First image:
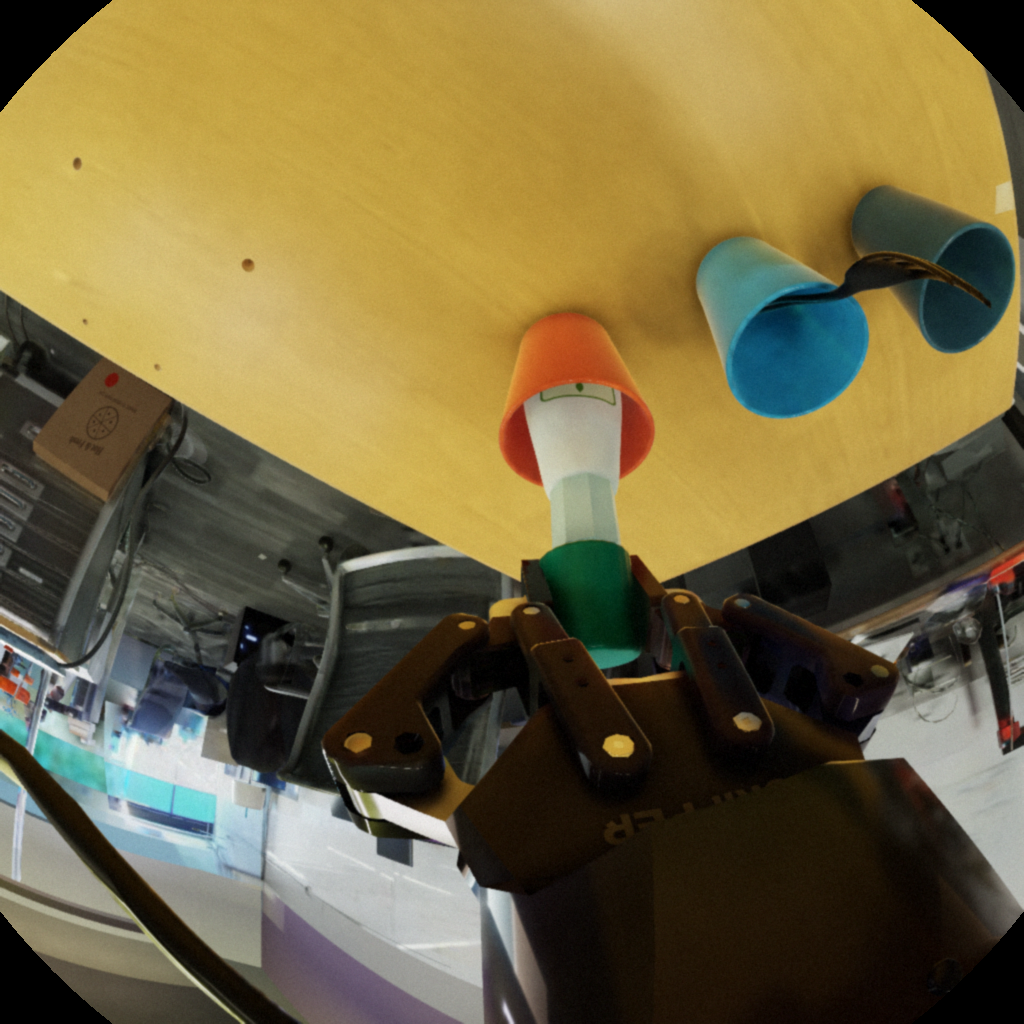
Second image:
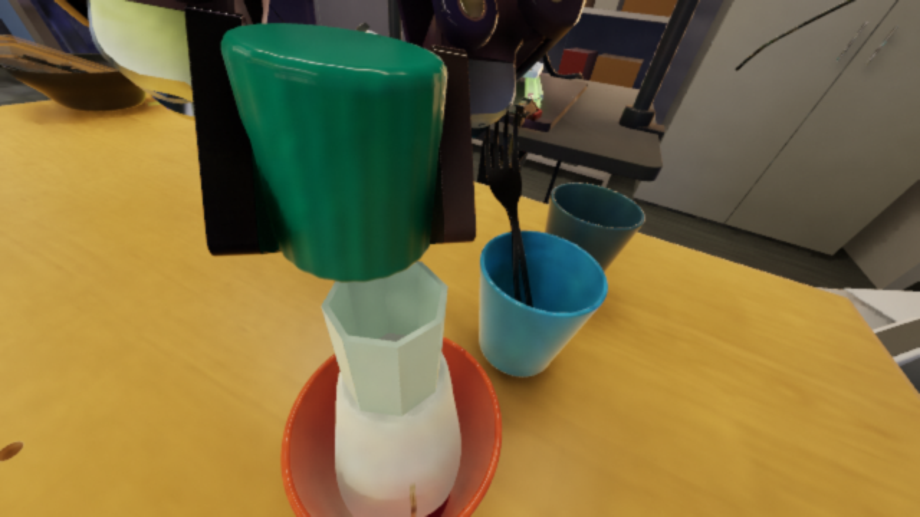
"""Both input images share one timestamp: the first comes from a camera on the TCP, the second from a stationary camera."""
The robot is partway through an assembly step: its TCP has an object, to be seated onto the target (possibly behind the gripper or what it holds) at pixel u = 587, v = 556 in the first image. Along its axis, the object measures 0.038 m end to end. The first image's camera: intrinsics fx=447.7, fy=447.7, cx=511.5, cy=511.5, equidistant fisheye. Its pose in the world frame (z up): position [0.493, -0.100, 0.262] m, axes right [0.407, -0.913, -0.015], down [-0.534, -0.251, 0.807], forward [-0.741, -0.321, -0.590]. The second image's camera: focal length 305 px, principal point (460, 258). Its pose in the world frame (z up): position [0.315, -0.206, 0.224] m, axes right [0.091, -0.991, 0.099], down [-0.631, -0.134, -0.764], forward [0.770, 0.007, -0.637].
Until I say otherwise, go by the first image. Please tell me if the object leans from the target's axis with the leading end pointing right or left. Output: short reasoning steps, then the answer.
Leading end at (583, 560)
30 mm back along its center line: (591, 637)
If it were straight, that would be at (588, 636)
The difference has a component of 2.6 px right
At about 2.92 px/mm, that's 2.6 / 2.92 = 0.9 mm
Its back end leans asin(0.9 / 30) = 2° that way, so its leading end points left
Final answer: left
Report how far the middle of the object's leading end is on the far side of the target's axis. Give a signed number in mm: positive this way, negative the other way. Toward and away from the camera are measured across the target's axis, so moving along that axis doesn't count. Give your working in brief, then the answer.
The first image: leading end at (583, 560), target at (587, 556)
The second image: leading end at (359, 233), target at (388, 295)
Let g be the gap along the axis, d the offset away from the first image's camera, and s the offset to the right in the first image
s ≈ -1.9 mm
In the first image it looks 1.5 mm out along the axis: 0.86 g + 0.5 d = 1.5
In the second image it looks 15.5 mm out along the axis: 0.69 g - 0.7 d + 0.2 s = 15.5
Solving: g = 9.5 mm, d = -13.3 mm
Final answer: -13.3
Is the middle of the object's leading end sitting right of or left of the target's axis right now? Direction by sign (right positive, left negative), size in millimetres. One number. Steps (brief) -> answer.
Leading end at (583, 560), target at (587, 556)
Gap along the axis ≈ 9.5 mm
Pushed straight on, it lands at (581, 539)
Its miss has a component of 4.7 px left
Scale that way ≈ 2.52 px/mm
Offset = 4.7 / 2.52 = 1.9 mm
Final answer: -1.9
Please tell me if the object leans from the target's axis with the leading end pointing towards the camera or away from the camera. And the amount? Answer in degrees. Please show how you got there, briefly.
If it were straight, the object would be seen about 60° from end-on
It's seen about 64° from end-on
Its back end leans 64 - 60 = 4° away from the camera, so its leading end points towards the camera
Final answer: towards, 4°
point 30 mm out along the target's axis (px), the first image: (593, 624)
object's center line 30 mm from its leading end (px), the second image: (349, 99)
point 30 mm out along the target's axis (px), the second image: (379, 176)
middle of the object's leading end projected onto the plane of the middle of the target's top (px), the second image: (363, 263)
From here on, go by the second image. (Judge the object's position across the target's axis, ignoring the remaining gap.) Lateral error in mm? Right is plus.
-4.9 mm
